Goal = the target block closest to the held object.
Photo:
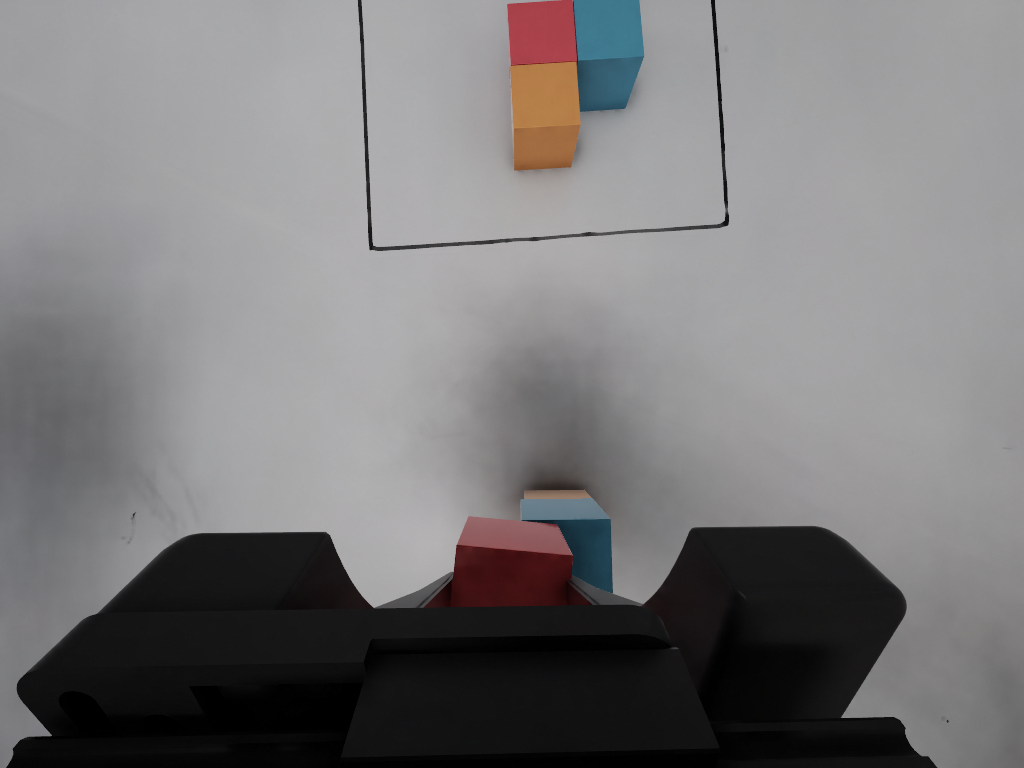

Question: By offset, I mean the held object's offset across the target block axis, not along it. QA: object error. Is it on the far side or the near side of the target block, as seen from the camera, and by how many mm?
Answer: Near side, 3.5 mm
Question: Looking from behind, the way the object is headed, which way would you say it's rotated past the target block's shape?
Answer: Clockwise.
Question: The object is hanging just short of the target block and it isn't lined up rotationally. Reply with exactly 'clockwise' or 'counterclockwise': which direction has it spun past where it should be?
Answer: clockwise
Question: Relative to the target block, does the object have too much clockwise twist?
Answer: Yes.
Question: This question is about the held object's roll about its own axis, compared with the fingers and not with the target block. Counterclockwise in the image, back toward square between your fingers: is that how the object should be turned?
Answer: Yes
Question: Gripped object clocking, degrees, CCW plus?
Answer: -6°
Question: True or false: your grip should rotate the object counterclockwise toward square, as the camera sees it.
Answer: True
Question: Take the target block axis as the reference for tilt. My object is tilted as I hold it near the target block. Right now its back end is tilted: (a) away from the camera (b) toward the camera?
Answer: b
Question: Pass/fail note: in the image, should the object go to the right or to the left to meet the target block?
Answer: To the right
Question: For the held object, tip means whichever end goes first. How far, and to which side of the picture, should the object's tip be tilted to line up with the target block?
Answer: 2° to the right
